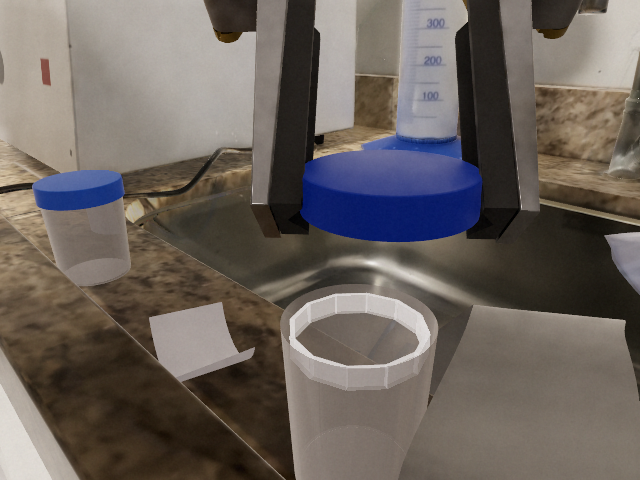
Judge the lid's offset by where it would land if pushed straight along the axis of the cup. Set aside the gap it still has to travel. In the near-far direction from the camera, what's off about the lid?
It's too far from the camera.
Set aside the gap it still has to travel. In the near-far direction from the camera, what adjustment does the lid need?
Move it nearer the camera.
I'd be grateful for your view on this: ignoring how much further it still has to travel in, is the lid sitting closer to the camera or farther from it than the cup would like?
farther
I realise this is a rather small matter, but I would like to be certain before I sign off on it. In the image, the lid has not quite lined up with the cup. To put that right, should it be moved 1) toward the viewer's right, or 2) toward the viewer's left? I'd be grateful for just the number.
2
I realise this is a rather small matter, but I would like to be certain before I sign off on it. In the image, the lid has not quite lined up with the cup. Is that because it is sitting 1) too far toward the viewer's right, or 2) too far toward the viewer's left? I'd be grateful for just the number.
1
